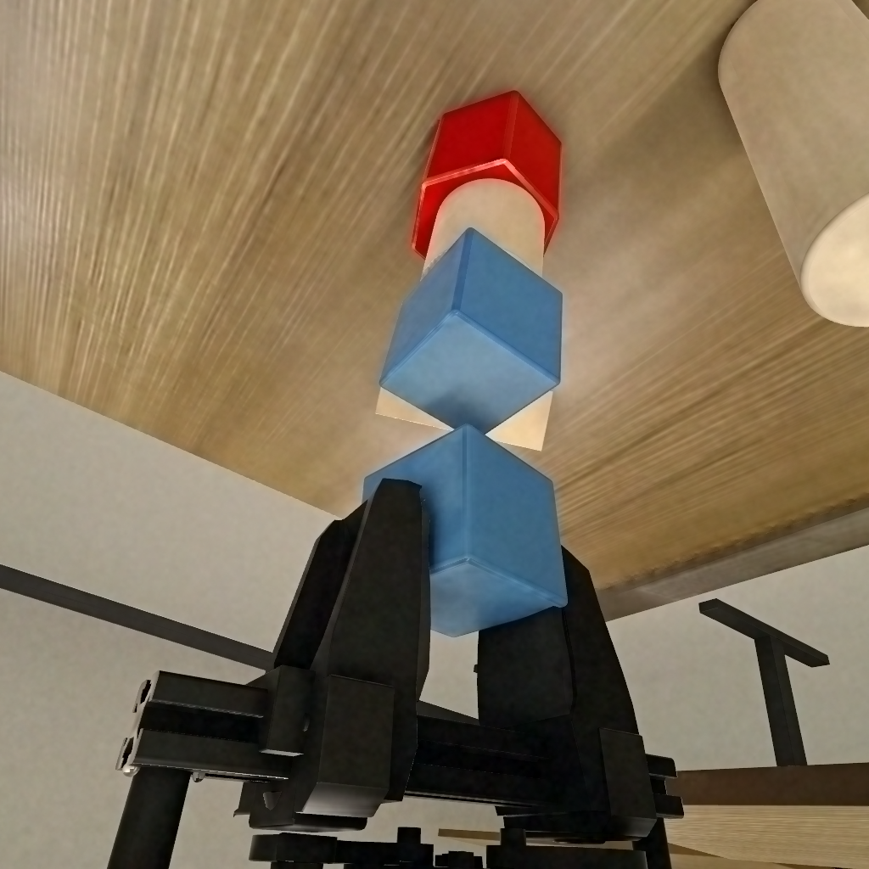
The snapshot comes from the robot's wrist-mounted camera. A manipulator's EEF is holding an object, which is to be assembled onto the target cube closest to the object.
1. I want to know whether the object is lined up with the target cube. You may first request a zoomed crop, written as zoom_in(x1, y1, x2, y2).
zoom_in(270, 240, 680, 650)
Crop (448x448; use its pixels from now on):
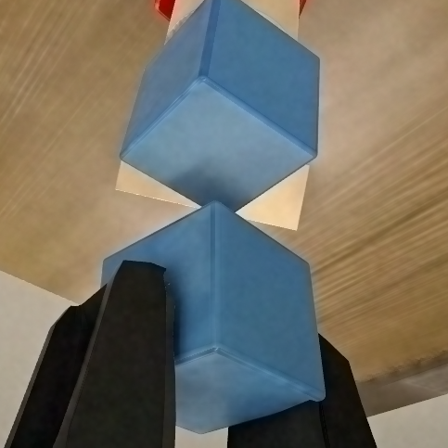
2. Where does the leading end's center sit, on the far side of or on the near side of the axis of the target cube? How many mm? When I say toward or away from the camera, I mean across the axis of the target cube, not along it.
Far side, 17.0 mm
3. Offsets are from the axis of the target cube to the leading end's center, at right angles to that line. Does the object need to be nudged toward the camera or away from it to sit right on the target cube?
Toward it
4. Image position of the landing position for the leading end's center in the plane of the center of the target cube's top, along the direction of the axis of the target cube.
[213, 212]
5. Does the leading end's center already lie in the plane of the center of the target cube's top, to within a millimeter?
No
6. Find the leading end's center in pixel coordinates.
[206, 260]
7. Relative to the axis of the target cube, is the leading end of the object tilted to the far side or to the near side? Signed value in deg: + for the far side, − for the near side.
-1
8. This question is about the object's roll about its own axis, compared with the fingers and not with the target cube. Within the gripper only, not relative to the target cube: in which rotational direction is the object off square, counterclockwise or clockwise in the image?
Clockwise
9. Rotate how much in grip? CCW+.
+11°
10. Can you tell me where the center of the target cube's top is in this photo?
[214, 158]
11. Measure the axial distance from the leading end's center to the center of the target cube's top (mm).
12.3 mm
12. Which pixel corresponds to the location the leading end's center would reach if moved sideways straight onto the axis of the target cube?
[206, 208]
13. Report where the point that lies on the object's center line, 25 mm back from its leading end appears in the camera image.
[207, 379]
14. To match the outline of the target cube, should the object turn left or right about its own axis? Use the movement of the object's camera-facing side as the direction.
Left
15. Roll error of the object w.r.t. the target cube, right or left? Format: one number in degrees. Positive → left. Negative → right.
-11
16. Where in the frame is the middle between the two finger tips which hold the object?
[204, 311]
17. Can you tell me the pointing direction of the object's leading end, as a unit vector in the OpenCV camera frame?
[0.02, -0.81, 0.59]
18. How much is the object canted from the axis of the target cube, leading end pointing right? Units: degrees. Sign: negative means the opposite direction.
-8
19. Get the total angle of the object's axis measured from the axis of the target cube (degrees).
8°
